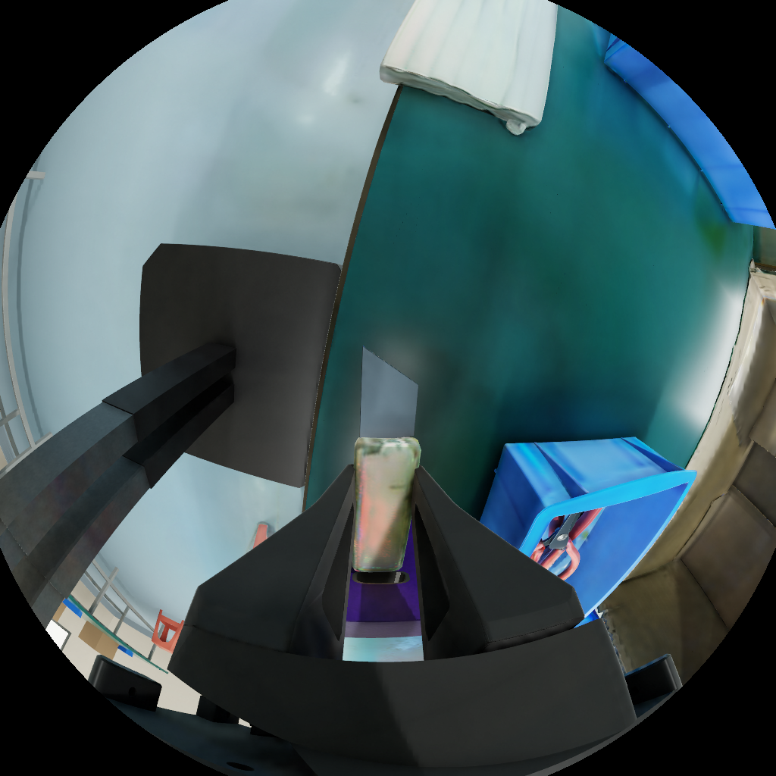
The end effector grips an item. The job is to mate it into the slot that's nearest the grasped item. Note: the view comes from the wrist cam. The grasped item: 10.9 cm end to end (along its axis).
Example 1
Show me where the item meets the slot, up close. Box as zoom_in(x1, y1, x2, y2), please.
zoom_in(250, 410, 480, 640)
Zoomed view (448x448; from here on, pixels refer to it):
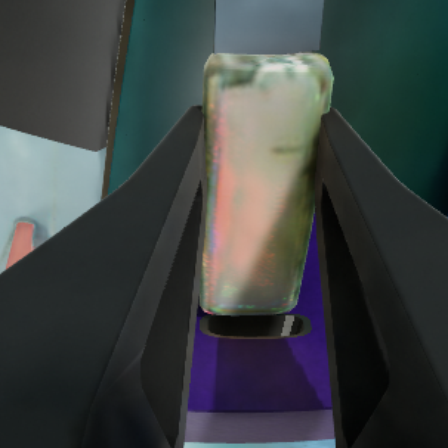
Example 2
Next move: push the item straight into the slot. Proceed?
Not yet. Move the item 0.29 cm right and 0.15 cm toward the camera. Then push it straight in.
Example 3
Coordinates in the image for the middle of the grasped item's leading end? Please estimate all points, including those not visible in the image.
(247, 308)
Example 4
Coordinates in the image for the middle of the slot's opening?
(256, 325)
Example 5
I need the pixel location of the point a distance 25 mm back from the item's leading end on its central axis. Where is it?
(252, 249)
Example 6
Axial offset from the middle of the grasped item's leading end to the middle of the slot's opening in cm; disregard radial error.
0.61 cm
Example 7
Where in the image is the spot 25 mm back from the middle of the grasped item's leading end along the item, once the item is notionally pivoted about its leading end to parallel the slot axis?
(255, 251)
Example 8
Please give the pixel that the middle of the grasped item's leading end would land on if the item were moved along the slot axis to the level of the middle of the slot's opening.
(245, 319)
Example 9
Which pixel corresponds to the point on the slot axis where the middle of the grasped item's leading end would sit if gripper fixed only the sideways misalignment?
(258, 314)
